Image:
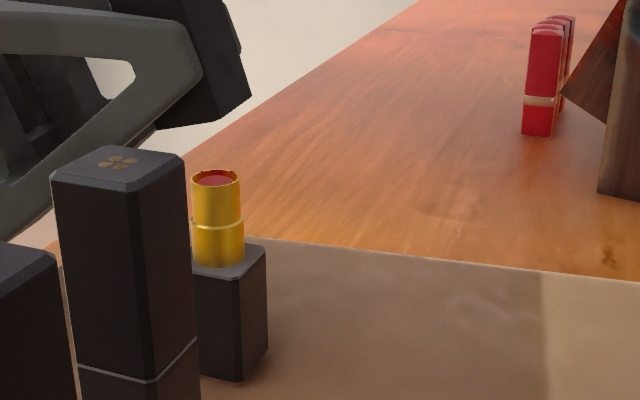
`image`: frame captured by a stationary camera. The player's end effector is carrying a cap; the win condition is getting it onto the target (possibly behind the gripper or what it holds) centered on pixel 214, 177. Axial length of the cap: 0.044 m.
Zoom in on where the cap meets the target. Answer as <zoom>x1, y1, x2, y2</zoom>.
<zoom>30, 0, 330, 300</zoom>
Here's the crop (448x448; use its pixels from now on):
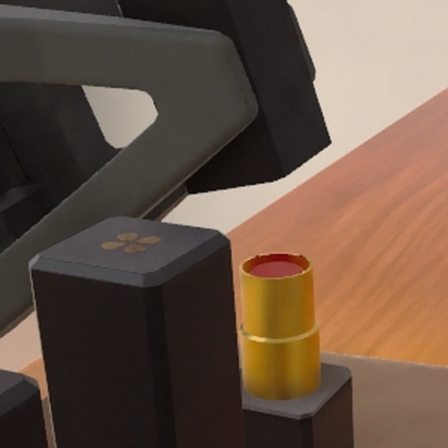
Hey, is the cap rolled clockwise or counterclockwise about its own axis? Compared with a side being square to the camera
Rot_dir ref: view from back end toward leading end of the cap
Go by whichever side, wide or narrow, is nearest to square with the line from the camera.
clockwise
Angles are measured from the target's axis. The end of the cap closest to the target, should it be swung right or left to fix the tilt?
It should be swung left.
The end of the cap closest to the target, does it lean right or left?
It leans right.
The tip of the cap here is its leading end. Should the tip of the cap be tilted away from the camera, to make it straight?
Yes
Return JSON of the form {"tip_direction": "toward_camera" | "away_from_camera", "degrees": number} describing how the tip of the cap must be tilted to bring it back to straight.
{"tip_direction": "away_from_camera", "degrees": 4}
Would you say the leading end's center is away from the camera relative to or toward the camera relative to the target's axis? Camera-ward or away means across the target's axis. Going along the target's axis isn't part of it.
away
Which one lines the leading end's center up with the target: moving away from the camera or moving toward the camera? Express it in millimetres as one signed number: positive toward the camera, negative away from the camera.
3.2
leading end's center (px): (260, 167)
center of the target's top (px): (276, 265)
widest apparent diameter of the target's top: 72 px
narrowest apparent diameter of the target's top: 26 px
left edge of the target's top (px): (239, 267)
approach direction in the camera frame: [0.00, 0.92, 0.39]
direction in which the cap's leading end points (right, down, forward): [0.27, 0.90, 0.36]
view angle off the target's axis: 69 deg
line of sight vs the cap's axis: 78 deg
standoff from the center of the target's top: 17.3 mm
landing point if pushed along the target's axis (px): (265, 259)
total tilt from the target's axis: 16 deg
